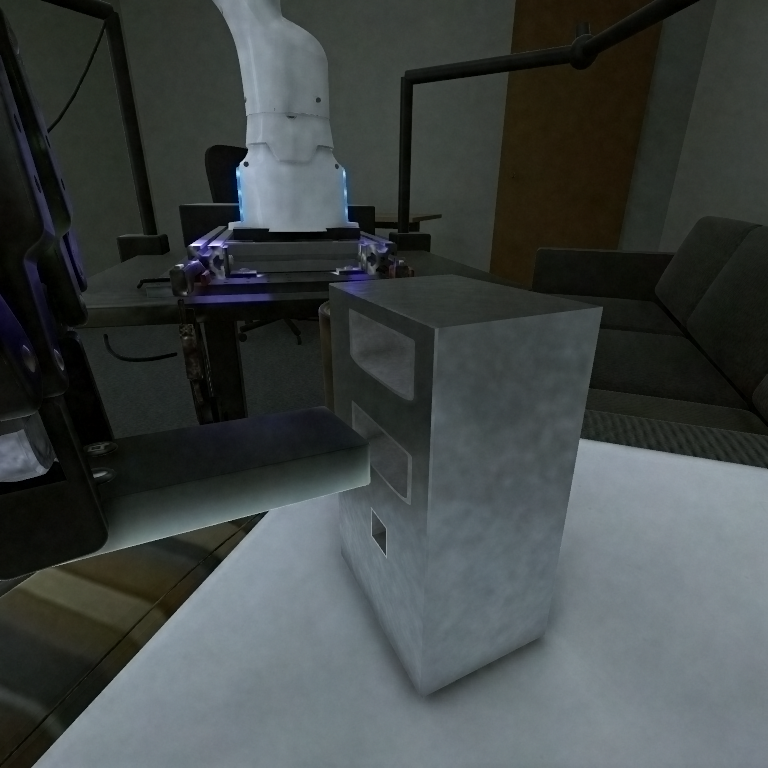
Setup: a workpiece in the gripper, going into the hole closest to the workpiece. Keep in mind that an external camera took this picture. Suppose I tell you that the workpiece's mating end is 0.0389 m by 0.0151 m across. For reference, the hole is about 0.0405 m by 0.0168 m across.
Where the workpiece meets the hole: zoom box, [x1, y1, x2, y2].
[30, 220, 500, 690]
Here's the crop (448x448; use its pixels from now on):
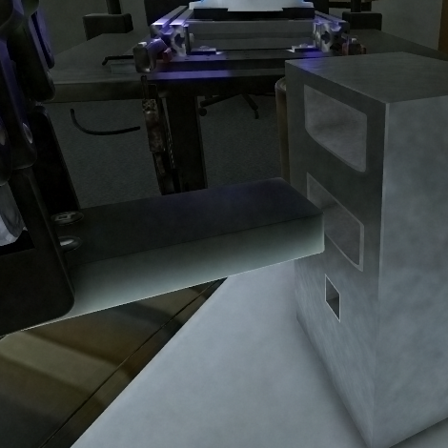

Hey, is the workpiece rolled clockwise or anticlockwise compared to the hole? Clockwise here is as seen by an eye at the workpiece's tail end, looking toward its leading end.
Anticlockwise

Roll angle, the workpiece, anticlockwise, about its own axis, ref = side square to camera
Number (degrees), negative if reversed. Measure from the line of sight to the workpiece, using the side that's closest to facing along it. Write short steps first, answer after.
Across its leading end, its midline runs from (301, 192) to (302, 231)
Square to the camera, that would run from (297, 191) to (305, 233)
So it's rolled about 26° clockwise
=> -26

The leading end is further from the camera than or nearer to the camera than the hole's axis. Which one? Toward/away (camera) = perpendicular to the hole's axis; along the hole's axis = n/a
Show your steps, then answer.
Leading end at (301, 212), hole at (331, 218)
Gap along the axis ≈ 9.2 mm
Pushed straight in, it lands at (325, 206)
Its miss has a component of 3.3 px further from the camera
Scale that way ≈ 1.03 px/mm
Offset = 3.3 / 1.03 = 3.2 mm
=> Further

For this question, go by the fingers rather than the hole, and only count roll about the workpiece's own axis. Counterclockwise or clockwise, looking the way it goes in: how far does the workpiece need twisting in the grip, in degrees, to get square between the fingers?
clockwise, 6 degrees

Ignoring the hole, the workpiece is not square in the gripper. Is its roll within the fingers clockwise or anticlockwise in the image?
Anticlockwise

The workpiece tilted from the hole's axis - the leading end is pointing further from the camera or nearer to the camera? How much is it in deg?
3 degrees further

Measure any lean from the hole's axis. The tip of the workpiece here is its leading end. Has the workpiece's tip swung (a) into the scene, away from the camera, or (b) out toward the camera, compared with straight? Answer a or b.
a

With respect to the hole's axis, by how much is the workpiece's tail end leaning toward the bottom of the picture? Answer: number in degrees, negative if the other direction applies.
-1

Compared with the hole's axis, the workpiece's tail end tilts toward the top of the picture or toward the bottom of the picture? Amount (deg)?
1 degree up
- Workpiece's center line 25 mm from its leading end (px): (230, 227)
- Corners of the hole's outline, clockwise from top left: (309, 175), (360, 224), (359, 270), (310, 214)
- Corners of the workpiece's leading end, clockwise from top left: (281, 176), (326, 212), (326, 256), (282, 212)
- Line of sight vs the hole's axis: 68 degrees
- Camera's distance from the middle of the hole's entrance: 15.1 cm
